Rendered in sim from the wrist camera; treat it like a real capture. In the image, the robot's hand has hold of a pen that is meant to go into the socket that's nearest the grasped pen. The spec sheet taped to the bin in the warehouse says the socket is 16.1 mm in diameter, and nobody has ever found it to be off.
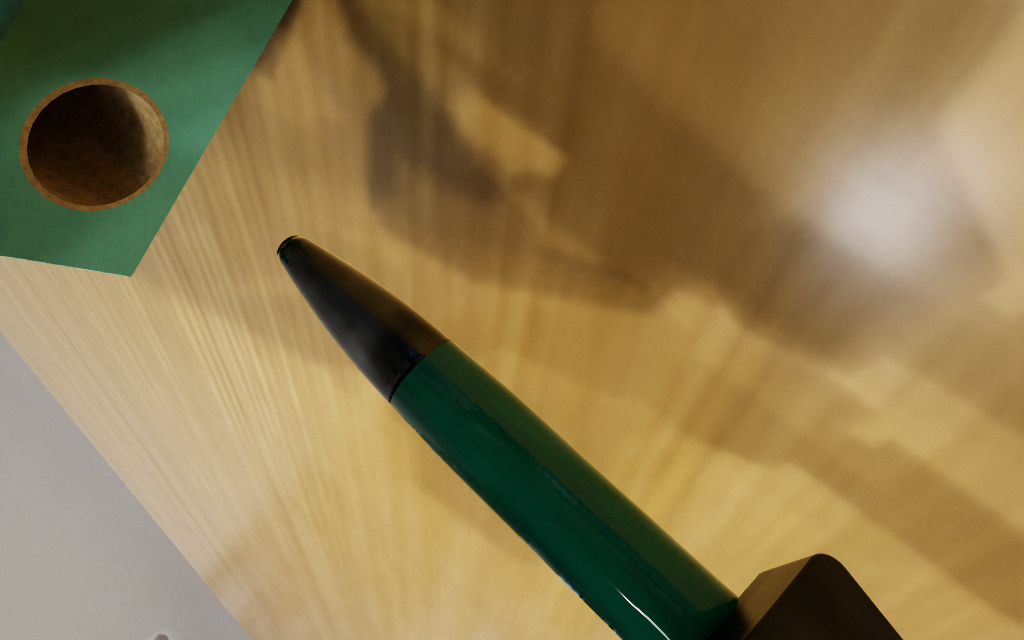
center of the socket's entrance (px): (102, 148)
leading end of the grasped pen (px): (287, 244)
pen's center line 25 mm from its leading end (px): (439, 389)
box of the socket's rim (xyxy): [27, 84, 163, 205]
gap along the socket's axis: 28.9 mm
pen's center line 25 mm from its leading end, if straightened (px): (463, 359)
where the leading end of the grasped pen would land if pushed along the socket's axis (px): (113, 131)

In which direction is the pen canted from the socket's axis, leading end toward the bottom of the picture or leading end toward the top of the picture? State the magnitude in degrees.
up, 9 degrees

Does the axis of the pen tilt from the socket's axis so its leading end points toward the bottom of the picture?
no
